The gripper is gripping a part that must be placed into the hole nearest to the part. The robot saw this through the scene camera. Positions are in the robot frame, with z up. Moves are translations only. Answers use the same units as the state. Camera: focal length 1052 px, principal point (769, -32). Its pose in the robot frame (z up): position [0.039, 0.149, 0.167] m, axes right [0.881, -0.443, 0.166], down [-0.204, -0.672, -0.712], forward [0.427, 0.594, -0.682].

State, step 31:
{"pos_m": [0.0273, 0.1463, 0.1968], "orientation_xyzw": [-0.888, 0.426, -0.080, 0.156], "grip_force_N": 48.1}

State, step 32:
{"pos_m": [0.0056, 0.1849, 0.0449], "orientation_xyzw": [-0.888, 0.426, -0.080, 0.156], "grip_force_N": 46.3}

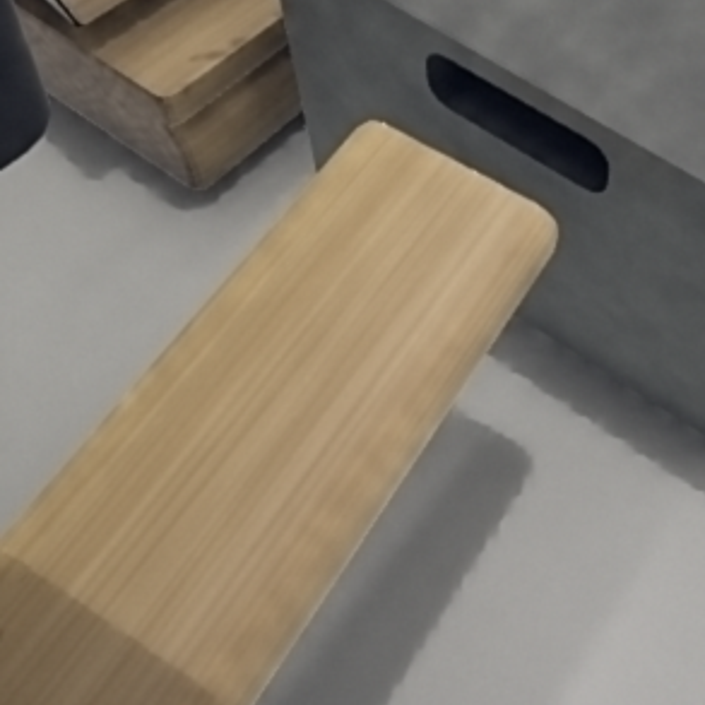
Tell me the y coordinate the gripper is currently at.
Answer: 0.1849 m
